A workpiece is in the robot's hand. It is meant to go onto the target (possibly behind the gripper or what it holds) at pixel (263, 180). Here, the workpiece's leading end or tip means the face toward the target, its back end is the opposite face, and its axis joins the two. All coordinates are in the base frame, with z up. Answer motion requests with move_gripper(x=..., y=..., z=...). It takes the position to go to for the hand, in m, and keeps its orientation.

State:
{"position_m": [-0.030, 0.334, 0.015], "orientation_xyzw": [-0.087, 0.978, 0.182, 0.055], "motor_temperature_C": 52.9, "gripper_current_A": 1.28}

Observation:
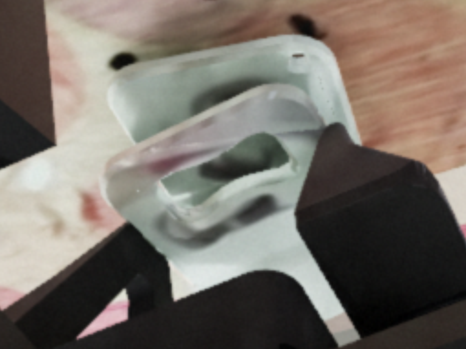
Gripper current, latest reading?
1.28 A
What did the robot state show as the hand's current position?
[-0.030, 0.334, 0.015]
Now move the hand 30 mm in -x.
move_gripper(x=-0.060, y=0.334, z=0.015)
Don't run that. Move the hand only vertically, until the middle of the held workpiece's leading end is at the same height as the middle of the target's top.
move_gripper(x=-0.030, y=0.334, z=0.007)
